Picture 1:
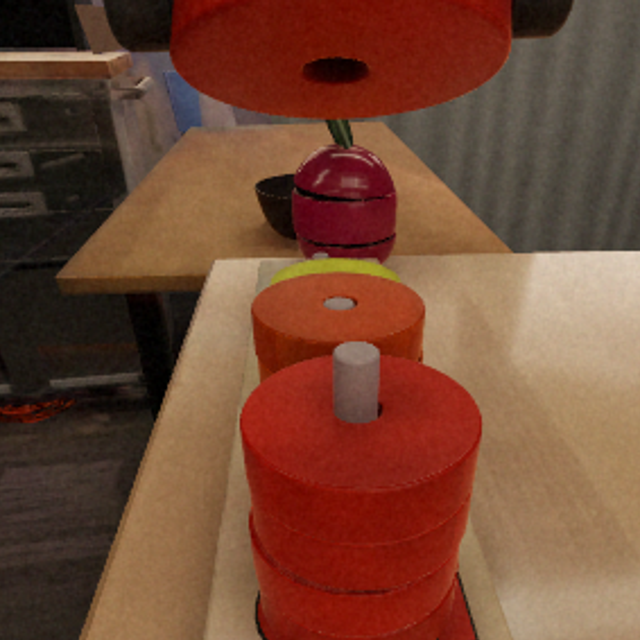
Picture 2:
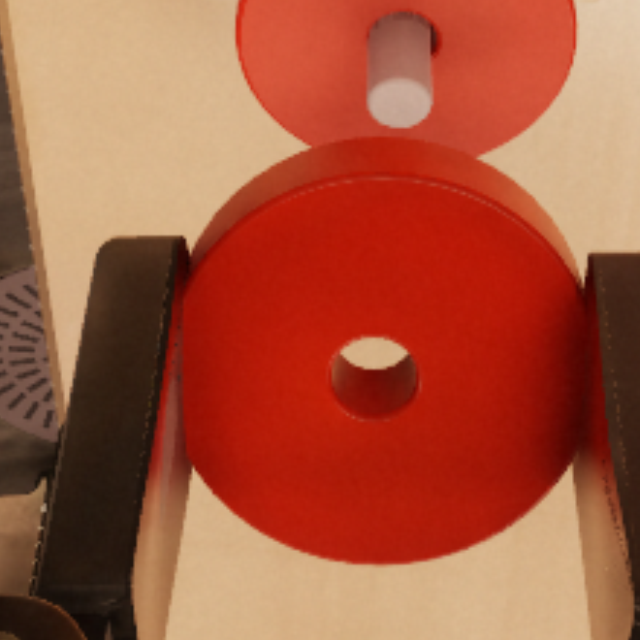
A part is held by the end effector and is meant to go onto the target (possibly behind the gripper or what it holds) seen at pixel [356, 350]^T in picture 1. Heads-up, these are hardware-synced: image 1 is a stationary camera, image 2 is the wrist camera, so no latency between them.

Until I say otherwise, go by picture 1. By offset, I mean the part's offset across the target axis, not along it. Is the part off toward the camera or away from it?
away

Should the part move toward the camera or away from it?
toward

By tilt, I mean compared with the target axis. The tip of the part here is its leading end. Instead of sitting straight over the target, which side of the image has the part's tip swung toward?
Right

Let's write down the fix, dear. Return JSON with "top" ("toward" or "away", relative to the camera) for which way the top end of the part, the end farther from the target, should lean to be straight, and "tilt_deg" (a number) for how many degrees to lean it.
{"top": "toward", "tilt_deg": 22}

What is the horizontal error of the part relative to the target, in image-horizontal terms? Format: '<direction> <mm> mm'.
left 2.0 mm

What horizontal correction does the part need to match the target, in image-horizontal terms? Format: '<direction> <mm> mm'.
right 2.0 mm

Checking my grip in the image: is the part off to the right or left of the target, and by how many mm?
Left, 2.0 mm
